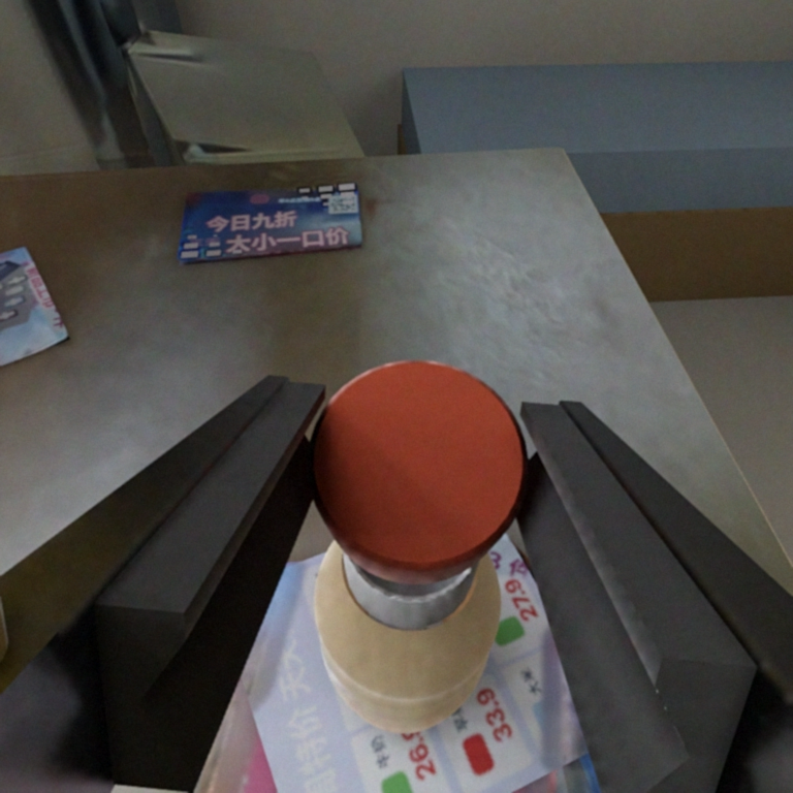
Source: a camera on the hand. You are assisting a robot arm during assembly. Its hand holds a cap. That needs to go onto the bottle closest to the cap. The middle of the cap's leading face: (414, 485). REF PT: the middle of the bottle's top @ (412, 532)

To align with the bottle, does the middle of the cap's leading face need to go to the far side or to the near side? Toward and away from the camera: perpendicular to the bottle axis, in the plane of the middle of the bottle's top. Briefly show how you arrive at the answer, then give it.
Leading end at (414, 485), bottle at (412, 532)
Gap along the axis ≈ 27.7 mm
Pushed straight on, it lands at (410, 540)
Its miss has a component of 7.8 px to the near side
Scale that way ≈ 3.72 px/mm
Offset = 7.8 / 3.72 = 2.1 mm
Answer: Far side
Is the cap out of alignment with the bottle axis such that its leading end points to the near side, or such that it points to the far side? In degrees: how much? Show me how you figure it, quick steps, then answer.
Leading end at (414, 485)
20 mm back along its center line: (417, 454)
If it were straight, that would be at (419, 430)
The difference has a component of 22.8 px to the near side
At about 4.59 px/mm, that's 22.8 / 4.59 = 5.0 mm
Its rear end leans asin(5.0 / 20) = 14° that way, so its leading end points to the far side
Answer: 14° to the far side
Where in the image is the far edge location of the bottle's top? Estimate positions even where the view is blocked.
(417, 471)
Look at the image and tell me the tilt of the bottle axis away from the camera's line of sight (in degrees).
25
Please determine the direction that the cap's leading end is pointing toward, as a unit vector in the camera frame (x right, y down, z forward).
[0.00, 0.42, 0.91]
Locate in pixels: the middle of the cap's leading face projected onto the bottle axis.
(416, 476)
